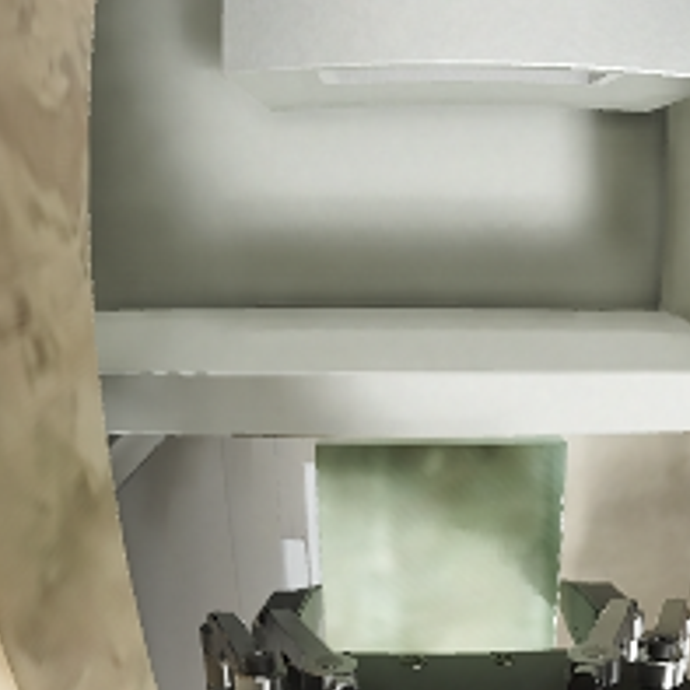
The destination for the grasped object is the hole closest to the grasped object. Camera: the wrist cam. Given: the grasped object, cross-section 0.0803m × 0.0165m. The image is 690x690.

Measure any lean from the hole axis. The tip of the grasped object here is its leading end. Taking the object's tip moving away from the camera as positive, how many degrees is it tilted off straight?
6.9°
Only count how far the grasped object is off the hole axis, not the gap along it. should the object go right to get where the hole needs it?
yes
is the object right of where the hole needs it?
no
